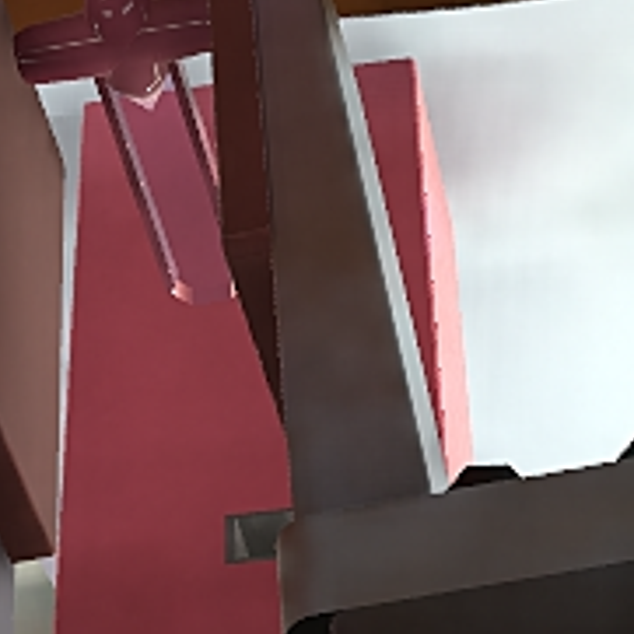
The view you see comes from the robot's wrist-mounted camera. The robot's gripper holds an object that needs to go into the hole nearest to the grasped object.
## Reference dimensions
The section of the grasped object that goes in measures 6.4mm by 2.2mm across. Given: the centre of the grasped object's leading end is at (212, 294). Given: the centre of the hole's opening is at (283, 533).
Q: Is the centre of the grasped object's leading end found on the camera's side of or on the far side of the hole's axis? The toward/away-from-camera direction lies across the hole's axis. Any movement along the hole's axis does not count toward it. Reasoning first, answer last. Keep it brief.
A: Leading end at (212, 294), hole at (283, 533)
Gap along the axis ≈ 34.6 mm
Pushed straight in, it lands at (295, 547)
Its miss has a component of 16.9 px towards the camera
Scale that way ≈ 9.22 px/mm
Offset = 16.9 / 9.22 = 1.8 mm
Answer: camera's side
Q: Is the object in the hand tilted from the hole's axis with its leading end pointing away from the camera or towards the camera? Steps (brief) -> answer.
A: Leading end at (212, 294)
20 mm back along its center line: (146, 94)
If it were straight, that would be at (155, 120)
The difference has a component of 29.4 px away from the camera
At about 9.1 px/mm, that's 29.4 / 9.1 = 3.2 mm
Its tail end leans asin(3.2 / 20) = 9° that way, so its leading end points towards the camera
Answer: towards
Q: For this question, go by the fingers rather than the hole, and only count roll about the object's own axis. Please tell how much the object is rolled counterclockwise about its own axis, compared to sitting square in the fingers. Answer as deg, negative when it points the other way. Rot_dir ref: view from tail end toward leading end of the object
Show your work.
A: Across its leading end, its midline runs from (178, 300) to (247, 288)
Square in the fingers, that would run from (178, 301) to (247, 287)
So it's rolled about 2° clockwise
Answer: -2
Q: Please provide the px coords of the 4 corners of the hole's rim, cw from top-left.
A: (235, 518), (330, 508), (332, 549), (236, 558)
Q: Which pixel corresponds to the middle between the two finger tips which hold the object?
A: (129, 24)
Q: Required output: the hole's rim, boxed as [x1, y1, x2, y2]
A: [235, 508, 332, 558]
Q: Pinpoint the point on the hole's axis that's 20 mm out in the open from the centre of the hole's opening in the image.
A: (236, 394)
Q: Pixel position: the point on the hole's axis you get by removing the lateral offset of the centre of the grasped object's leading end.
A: (199, 280)
